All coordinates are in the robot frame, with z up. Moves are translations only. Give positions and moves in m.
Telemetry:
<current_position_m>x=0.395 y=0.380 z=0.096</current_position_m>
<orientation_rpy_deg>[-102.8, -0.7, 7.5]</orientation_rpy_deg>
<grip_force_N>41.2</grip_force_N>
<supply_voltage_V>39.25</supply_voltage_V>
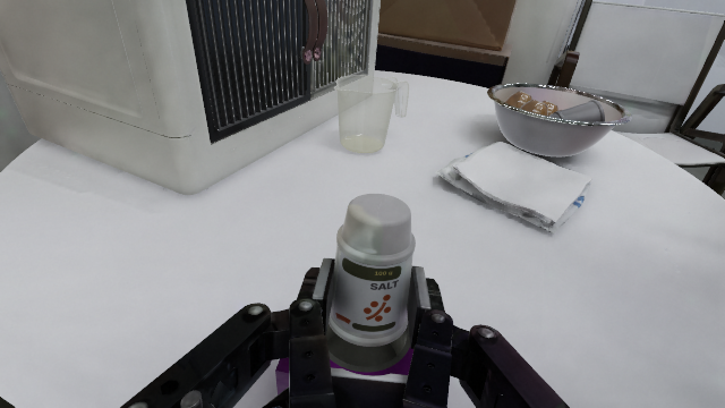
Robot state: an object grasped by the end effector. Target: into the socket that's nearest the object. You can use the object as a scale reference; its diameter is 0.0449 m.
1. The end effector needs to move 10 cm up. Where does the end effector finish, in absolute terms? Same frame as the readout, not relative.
x=0.395 y=0.380 z=0.196
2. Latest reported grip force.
41.2 N
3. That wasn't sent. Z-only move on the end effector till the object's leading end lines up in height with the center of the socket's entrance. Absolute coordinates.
x=0.395 y=0.380 z=0.087
